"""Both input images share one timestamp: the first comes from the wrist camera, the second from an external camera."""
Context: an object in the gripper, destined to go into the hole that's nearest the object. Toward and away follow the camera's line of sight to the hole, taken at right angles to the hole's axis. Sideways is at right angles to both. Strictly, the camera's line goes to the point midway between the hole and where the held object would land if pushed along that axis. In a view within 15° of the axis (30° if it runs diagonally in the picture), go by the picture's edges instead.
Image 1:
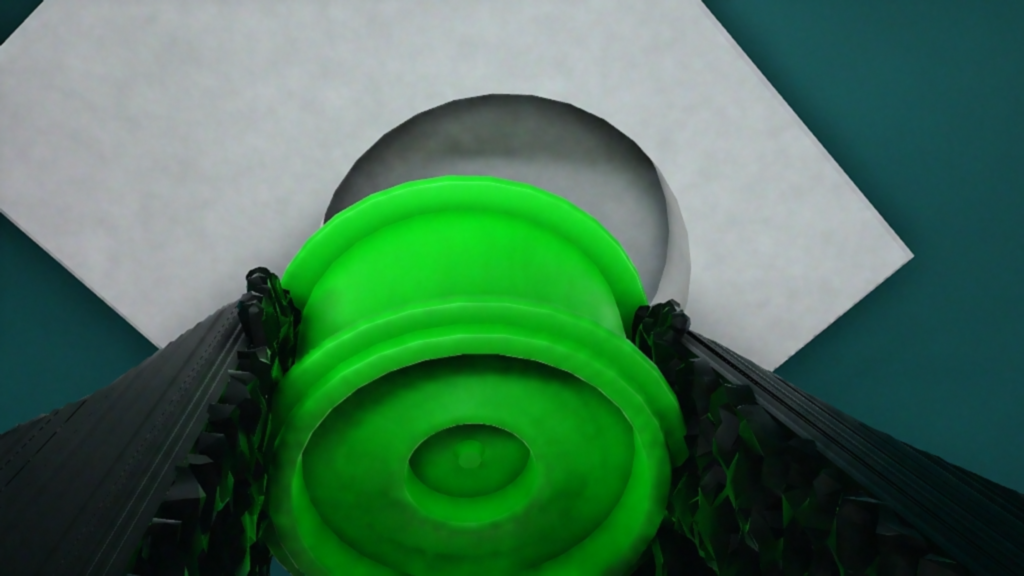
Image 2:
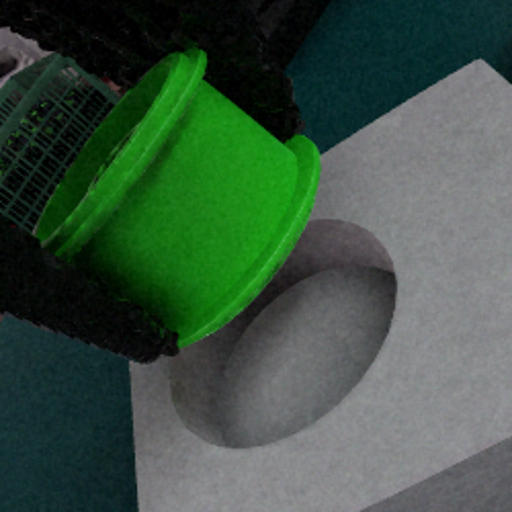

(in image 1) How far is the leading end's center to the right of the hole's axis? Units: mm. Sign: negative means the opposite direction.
-5
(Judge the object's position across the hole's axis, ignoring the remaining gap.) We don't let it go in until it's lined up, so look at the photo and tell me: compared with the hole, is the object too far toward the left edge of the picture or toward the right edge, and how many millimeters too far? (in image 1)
Toward the left edge, 5 mm
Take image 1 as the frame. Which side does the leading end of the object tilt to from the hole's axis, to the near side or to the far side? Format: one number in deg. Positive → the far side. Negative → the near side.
-12.5
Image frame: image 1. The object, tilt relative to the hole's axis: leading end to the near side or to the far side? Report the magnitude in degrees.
12.5 degrees to the near side
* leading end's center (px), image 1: (460, 333)
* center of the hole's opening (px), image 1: (503, 280)
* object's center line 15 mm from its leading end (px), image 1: (468, 440)
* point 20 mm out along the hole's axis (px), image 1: (517, 362)
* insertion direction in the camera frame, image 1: [-0.07, -0.36, 0.93]
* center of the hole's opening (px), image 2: (273, 324)
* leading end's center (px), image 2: (233, 245)
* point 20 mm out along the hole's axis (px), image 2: (181, 239)
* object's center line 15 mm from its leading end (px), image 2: (142, 180)
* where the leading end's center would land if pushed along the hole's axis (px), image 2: (284, 296)
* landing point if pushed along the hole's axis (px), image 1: (457, 285)
